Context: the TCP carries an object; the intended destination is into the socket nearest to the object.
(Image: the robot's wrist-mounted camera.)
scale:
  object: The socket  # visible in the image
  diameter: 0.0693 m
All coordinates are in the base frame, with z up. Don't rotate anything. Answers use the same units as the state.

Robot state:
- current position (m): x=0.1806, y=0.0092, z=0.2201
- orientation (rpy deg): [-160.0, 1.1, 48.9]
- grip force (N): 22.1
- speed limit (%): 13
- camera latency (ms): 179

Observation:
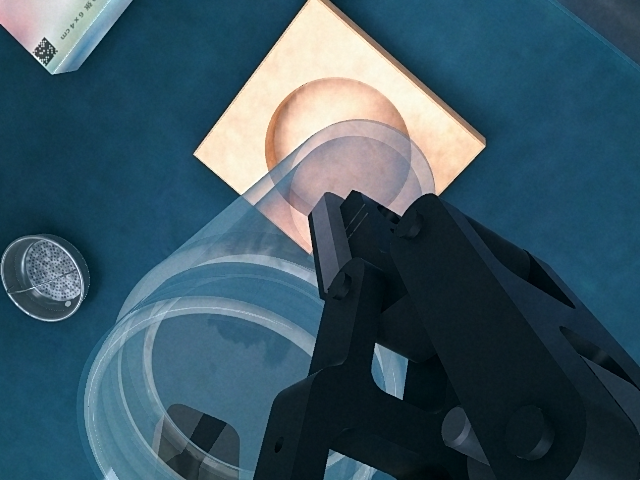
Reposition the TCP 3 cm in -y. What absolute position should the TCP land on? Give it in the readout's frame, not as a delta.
x=0.1806, y=-0.0208, z=0.2201
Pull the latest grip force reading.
22.1 N
